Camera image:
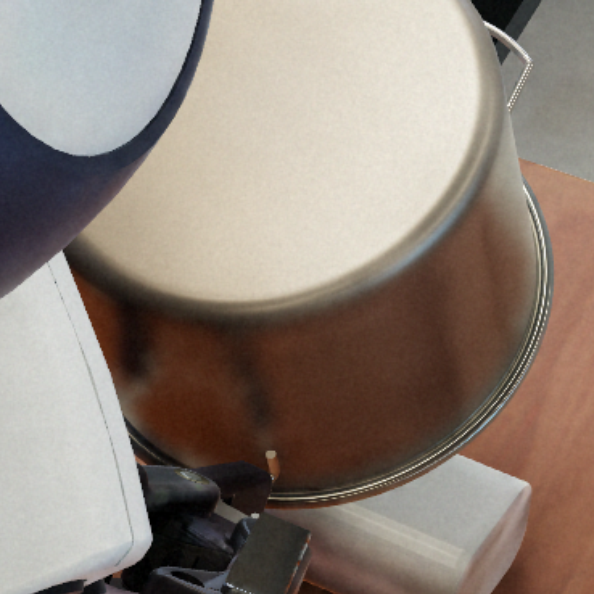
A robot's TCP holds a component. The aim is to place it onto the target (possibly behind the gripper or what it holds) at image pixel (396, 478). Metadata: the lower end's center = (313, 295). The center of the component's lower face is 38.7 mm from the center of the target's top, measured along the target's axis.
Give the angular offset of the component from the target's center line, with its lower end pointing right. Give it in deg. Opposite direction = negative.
11
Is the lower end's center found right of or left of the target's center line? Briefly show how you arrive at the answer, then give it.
Lower end at (313, 295), target at (396, 478)
Gap along the axis ≈ 38.7 mm
Pushed straight on, it lands at (296, 440)
Its miss has a component of 104.0 px left
Scale that way ≈ 4.85 px/mm
Offset = 104.0 / 4.85 = 21.4 mm
Answer: Left
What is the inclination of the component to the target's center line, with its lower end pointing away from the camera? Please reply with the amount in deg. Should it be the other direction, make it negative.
22
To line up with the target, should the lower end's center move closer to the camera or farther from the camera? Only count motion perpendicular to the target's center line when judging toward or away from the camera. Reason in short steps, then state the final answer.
Lower end at (313, 295), target at (396, 478)
Gap along the axis ≈ 38.7 mm
Pushed straight on, it lands at (296, 440)
Its miss has a component of 24.9 px farther from the camera
Scale that way ≈ 3.18 px/mm
Offset = 24.9 / 3.18 = 7.8 mm
Answer: Closer
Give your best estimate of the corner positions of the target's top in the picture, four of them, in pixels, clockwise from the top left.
(326, 397), (531, 480), (468, 564), (259, 476)
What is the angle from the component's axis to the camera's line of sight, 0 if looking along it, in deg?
32 degrees
